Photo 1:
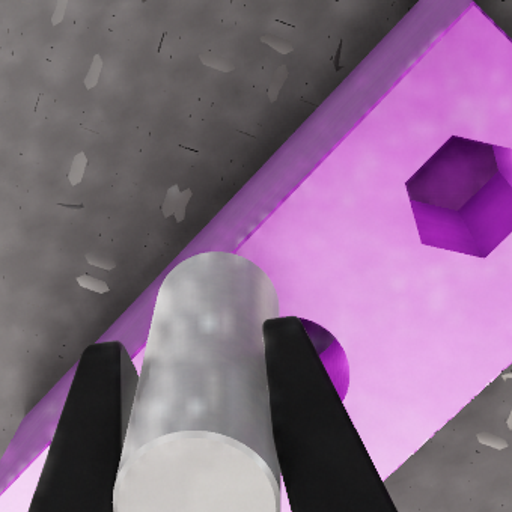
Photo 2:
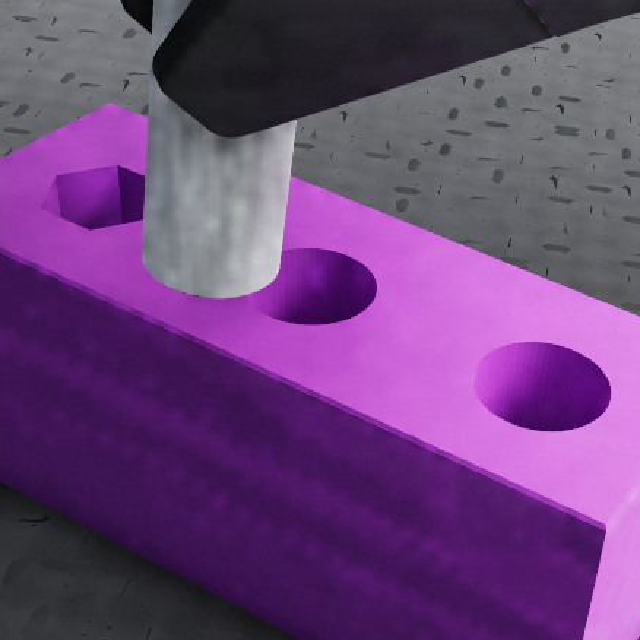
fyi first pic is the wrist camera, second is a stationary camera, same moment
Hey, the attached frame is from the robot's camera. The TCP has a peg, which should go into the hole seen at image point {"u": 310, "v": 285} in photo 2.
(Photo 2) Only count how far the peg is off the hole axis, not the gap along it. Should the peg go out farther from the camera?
Yes
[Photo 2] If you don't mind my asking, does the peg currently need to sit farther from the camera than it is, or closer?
farther
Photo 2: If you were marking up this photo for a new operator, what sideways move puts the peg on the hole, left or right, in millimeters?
Right, 12.2 mm
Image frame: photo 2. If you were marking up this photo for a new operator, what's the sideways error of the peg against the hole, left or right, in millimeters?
Left, 12.2 mm
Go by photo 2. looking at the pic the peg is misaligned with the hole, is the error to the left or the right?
to the left
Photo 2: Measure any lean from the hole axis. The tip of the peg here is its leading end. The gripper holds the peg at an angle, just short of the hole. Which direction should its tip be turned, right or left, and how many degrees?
Right, 5 degrees
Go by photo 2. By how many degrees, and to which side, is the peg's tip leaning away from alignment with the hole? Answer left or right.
5 degrees, left
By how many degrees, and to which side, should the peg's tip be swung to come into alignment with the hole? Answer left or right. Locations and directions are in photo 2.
5 degrees, right
